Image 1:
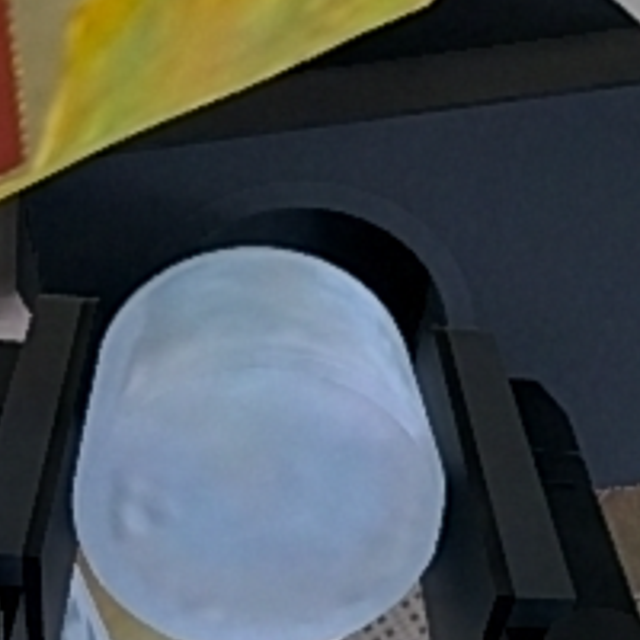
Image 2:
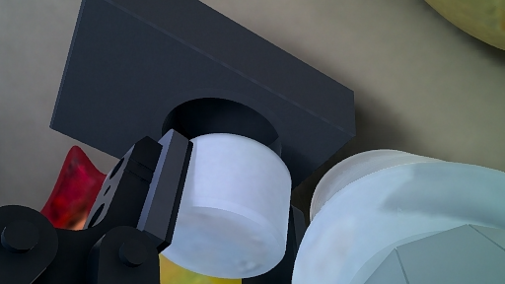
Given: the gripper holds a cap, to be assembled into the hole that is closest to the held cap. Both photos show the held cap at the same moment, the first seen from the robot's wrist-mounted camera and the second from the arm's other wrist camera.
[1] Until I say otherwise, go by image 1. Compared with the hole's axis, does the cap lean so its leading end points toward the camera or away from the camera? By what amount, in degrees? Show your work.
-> If it were straight, the cap would be seen about 32° from end-on
It's seen about 32° from end-on
Its back end leans 32 - 32 = 0°
So: 0 degrees

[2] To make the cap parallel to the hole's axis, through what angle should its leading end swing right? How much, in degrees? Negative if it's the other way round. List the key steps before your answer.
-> Leading end at x=251, y=383
20 mm back along its center line: x=257, y=488
If it were straight, that would be at x=257, y=488
The difference has a component of 0.2 px left
At about 9.69 px/mm, that's 0.2 / 9.69 = 0.0 mm
Its back end leans asin(0.0 / 20) = 0° that way
So: 0
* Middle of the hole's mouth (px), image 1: x=296, y=347
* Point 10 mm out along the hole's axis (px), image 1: x=302, y=389
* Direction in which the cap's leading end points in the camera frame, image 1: [0.01, -0.40, 0.92]
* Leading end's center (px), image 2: x=230, y=175
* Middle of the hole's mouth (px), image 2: x=220, y=145
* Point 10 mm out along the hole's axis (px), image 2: x=214, y=168
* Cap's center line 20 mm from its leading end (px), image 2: x=217, y=230
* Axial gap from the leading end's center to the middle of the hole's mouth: 8.8 mm
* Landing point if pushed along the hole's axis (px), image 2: x=235, y=154
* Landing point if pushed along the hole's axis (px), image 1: x=249, y=346

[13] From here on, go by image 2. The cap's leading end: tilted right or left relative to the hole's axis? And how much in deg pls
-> 0 degrees
